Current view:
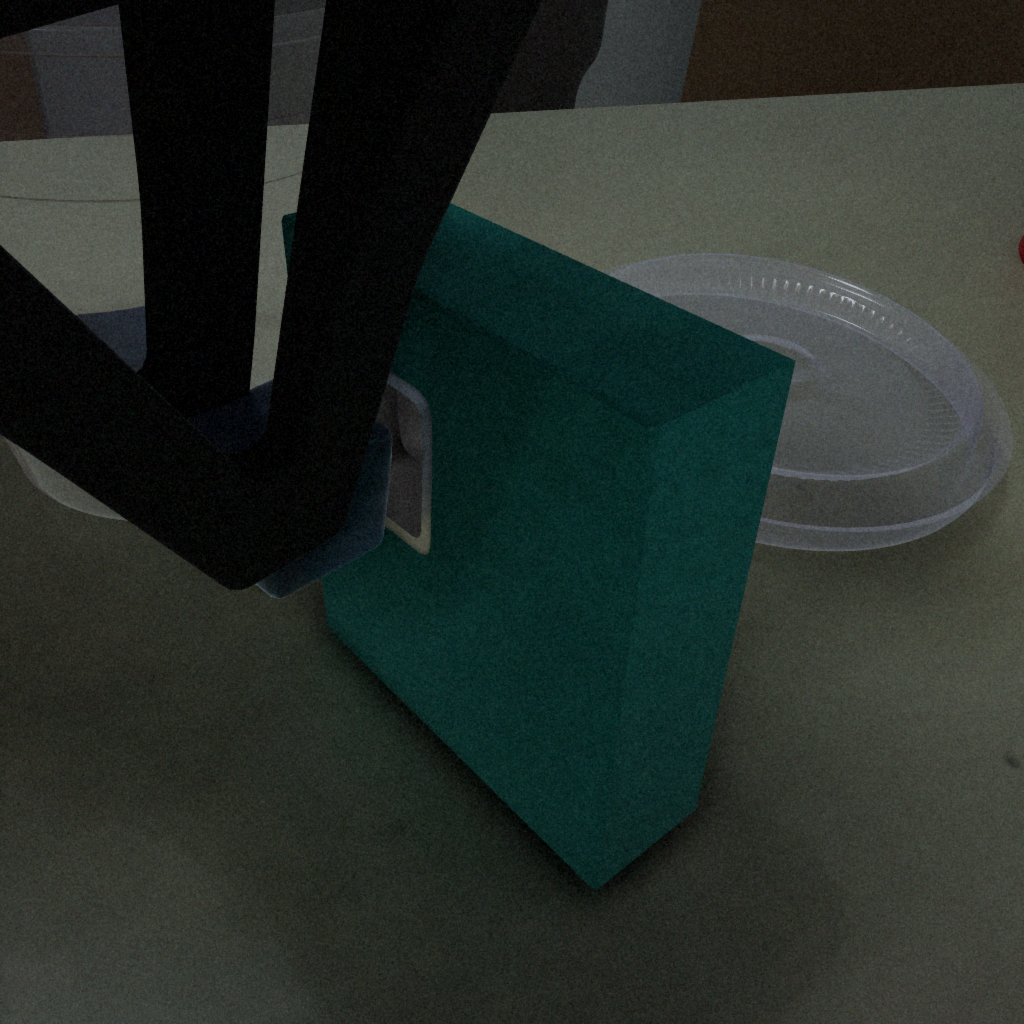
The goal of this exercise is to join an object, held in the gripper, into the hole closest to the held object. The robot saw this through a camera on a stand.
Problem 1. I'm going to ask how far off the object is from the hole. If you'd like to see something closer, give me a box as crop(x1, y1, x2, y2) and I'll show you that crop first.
crop(170, 220, 560, 610)
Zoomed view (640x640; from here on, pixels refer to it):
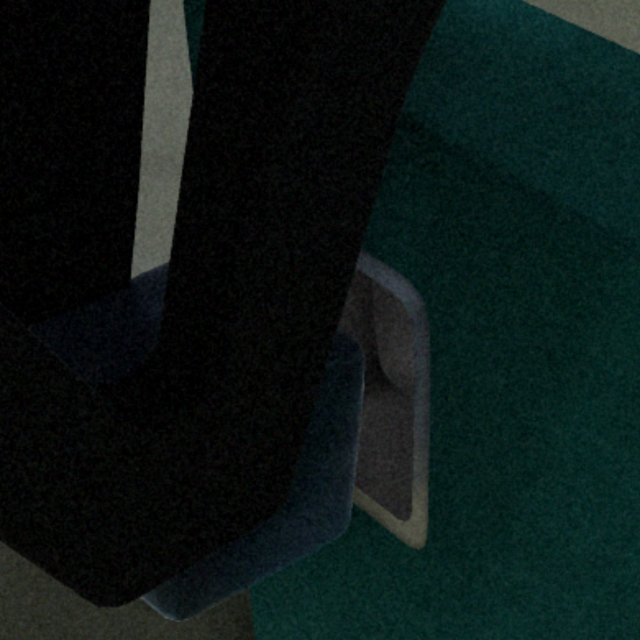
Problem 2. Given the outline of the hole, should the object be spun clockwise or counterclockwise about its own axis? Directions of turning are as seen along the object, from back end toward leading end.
Counterclockwise
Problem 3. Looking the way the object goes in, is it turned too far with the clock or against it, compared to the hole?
With it
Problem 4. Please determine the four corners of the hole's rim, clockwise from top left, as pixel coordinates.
(245, 193), (412, 305), (419, 540), (267, 416)
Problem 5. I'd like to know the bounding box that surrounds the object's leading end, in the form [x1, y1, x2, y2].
[207, 235, 376, 534]
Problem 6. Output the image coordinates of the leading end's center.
(290, 386)
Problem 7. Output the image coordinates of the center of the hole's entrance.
(332, 366)
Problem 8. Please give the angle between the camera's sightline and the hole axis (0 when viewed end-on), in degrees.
63°
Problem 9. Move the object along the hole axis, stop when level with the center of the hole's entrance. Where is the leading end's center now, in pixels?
(330, 370)
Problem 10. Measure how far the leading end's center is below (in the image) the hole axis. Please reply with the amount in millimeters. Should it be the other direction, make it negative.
0.2
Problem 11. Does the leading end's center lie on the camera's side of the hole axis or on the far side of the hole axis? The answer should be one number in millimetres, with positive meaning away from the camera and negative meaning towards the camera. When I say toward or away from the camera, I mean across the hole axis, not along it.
0.6
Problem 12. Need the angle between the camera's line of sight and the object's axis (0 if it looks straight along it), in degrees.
58°
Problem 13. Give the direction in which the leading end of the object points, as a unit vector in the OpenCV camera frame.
[0.66, -0.41, 0.62]
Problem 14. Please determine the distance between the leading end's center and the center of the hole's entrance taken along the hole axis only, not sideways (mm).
3.5 mm
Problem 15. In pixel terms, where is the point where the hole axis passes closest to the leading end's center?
(293, 382)
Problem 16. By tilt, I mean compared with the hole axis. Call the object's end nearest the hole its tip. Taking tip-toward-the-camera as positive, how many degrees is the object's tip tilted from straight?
-7 degrees
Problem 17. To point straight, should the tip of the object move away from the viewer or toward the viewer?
toward
